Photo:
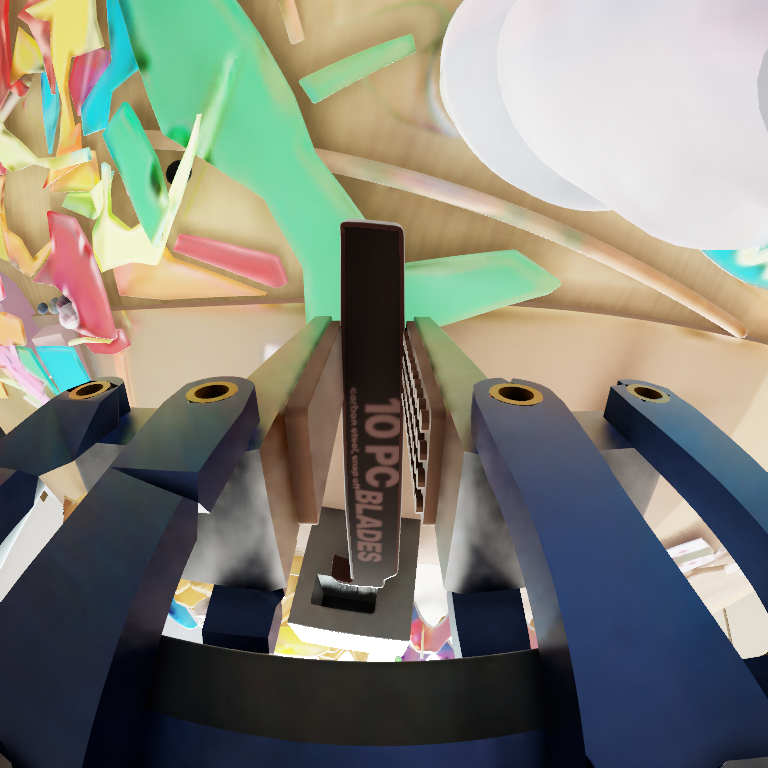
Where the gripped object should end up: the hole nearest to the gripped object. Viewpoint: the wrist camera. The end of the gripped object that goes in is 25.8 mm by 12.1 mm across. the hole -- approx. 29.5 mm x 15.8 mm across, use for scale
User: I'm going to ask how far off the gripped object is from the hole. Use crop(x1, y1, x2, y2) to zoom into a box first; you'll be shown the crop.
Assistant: crop(220, 320, 550, 650)
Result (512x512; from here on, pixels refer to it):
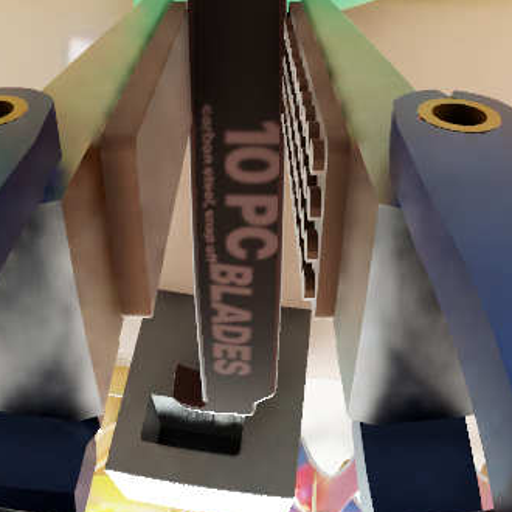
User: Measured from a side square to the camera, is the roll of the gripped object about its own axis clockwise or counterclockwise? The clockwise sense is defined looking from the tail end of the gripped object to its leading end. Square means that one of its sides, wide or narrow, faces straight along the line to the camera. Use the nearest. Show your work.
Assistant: Across its leading end, its midline runs from (196, 397) to (254, 399)
Square to the camera, that would run from (196, 398) to (254, 397)
So it's rolled about 3° clockwise
Answer: Clockwise
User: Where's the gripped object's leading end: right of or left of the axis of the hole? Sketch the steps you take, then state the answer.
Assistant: Leading end at (225, 398), hole at (193, 425)
Gap along the axis ≈ 23.9 mm
Pushed straight in, it lands at (226, 424)
Its miss has a component of 32.7 px right
Scale that way ≈ 3.37 px/mm
Offset = 32.7 / 3.37 = 9.7 mm
Answer: Right
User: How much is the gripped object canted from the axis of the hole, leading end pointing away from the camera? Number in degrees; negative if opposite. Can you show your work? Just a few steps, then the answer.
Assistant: Leading end at (225, 398)
50 mm back along its center line: (222, 262)
If it were straight, that would be at (225, 311)
The difference has a component of 52.5 px away from the camera
At about 4.2 px/mm, that's 52.5 / 4.2 = 12.5 mm
Its tail end leans asin(12.5 / 50) = 14° that way, so its leading end points toward the camera
Answer: -14
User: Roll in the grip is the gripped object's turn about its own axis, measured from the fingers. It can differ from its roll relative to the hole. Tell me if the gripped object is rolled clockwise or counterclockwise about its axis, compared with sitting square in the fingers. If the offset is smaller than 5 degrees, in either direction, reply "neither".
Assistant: neither
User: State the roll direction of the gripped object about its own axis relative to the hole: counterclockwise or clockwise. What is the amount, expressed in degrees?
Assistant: Counterclockwise, 6 degrees
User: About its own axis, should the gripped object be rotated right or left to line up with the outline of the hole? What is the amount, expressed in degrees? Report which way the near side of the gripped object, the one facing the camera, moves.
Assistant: Left, 6 degrees
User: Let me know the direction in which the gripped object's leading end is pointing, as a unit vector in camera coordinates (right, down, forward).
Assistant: [-0.02, 0.89, 0.46]
